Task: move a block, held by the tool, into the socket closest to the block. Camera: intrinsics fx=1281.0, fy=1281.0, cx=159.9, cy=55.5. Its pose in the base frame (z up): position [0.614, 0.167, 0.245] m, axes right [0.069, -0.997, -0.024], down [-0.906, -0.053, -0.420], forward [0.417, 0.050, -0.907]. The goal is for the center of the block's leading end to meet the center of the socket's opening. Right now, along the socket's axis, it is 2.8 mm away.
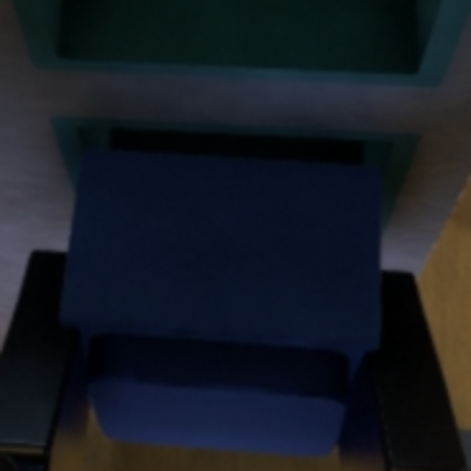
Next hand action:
Swing the block's back end 5° away from the camera, pivoting on its leading end. Shift the block 1.6 mm towards the camera. Then guide it straight in.

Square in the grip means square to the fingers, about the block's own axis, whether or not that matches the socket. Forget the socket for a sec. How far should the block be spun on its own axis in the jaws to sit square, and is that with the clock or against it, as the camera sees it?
2 degrees with the clock

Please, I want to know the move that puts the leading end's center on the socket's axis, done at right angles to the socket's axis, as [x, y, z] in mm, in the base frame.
[0.0, -0.1, 1.6]

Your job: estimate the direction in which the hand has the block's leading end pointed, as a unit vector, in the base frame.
[1.00, -0.02, -0.08]

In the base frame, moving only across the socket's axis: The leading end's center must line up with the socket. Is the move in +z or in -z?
+z

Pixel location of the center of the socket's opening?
(232, 186)

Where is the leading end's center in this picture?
(230, 213)

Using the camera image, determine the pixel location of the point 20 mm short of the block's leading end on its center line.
(218, 386)

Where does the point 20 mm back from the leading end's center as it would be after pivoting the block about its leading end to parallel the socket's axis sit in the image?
(221, 389)

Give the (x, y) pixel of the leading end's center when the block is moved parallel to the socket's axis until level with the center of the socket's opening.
(231, 190)
